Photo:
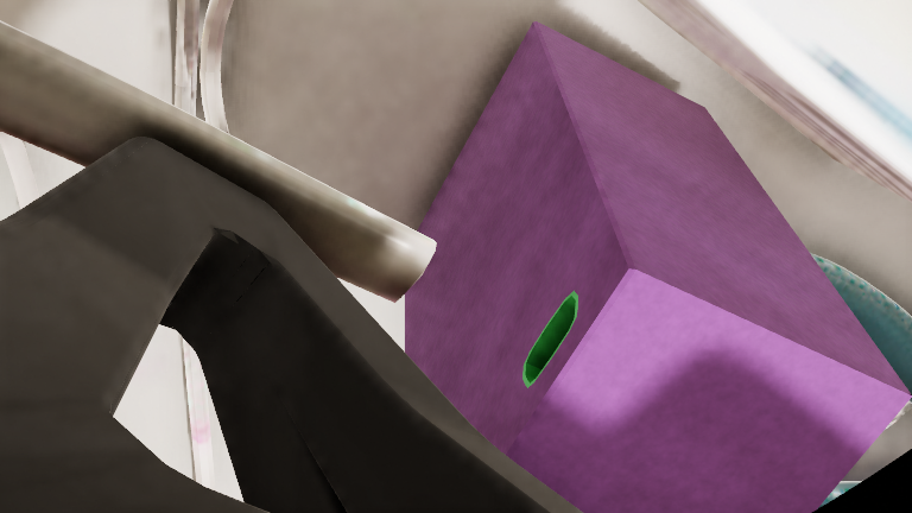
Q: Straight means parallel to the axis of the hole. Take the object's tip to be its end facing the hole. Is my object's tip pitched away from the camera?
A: Yes.
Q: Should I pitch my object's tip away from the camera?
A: No.
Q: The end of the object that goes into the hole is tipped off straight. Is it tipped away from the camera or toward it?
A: away
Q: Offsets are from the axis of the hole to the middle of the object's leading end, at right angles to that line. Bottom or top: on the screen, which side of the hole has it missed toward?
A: top
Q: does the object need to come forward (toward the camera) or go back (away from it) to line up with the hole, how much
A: back, 1 mm
